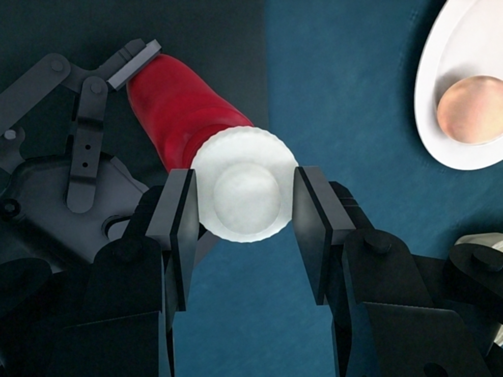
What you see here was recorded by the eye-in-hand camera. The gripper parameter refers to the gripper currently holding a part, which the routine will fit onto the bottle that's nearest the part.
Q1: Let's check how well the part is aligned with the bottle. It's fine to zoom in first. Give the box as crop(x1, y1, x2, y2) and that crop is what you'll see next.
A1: crop(120, 100, 320, 300)
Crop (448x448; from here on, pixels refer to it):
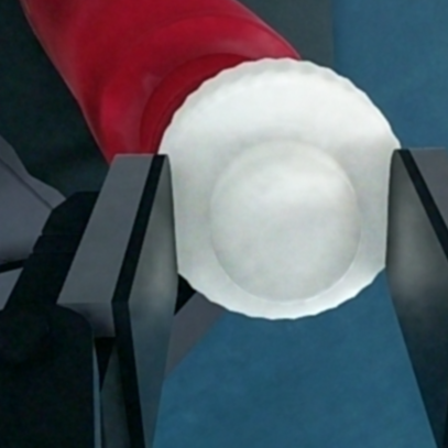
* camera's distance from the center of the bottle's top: 13.5 cm
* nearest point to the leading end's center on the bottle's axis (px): (257, 180)
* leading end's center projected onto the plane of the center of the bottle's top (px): (255, 152)

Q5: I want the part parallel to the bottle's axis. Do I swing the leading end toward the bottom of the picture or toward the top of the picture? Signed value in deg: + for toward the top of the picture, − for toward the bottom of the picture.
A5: 8

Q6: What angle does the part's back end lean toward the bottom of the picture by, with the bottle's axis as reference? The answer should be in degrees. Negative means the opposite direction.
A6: -8

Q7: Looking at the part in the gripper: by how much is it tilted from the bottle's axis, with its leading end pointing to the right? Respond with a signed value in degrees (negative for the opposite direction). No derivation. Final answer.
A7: 15

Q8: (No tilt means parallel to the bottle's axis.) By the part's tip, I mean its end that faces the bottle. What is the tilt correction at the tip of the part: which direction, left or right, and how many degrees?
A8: Left, 15°
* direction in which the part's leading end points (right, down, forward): [-0.06, -0.26, 0.96]
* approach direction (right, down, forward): [-0.33, -0.38, 0.86]
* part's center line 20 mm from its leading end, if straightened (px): (322, 231)
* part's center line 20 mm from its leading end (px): (283, 214)
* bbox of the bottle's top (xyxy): [150, 68, 316, 231]
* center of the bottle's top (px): (236, 153)

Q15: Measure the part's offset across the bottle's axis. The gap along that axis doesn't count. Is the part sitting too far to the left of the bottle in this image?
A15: No
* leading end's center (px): (278, 179)
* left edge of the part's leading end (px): (156, 187)
